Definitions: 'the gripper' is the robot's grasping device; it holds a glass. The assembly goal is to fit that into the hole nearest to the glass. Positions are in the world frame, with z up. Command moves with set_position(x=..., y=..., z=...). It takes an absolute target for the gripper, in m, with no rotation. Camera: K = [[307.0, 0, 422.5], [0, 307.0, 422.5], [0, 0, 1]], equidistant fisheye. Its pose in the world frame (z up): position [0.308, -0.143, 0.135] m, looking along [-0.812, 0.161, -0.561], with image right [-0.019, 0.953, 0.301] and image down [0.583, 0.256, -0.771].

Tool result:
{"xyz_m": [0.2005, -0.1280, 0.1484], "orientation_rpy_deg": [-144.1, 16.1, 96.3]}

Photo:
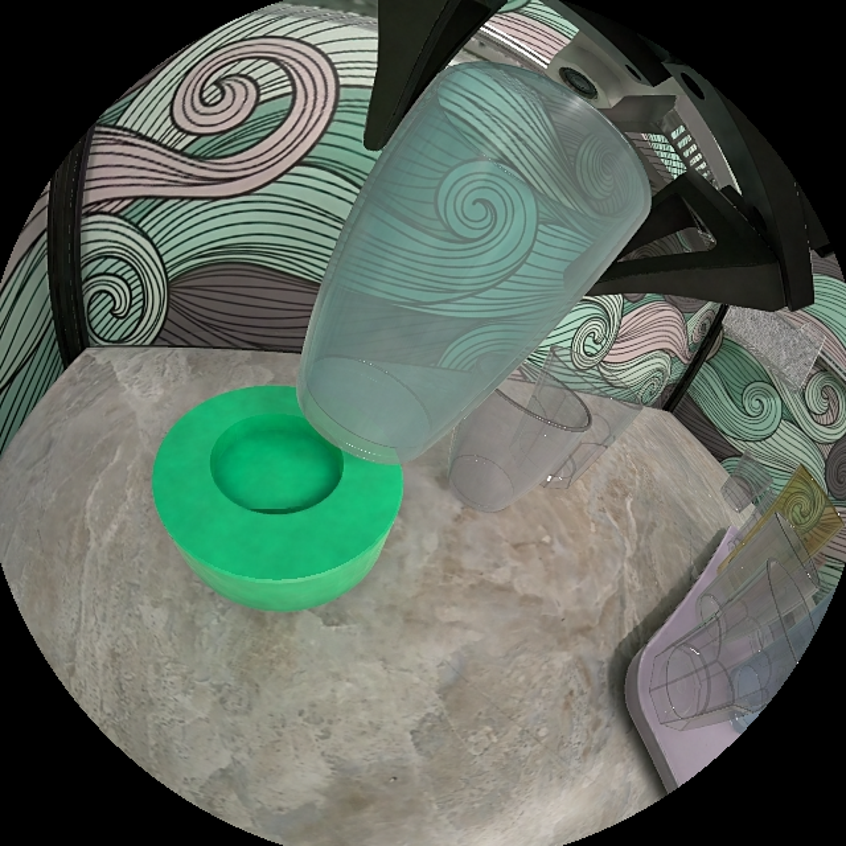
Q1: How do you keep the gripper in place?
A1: set_position(x=0.2005, y=-0.1280, z=0.1484)
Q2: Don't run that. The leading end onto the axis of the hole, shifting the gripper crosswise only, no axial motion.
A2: set_position(x=0.2077, y=-0.1615, z=0.1484)
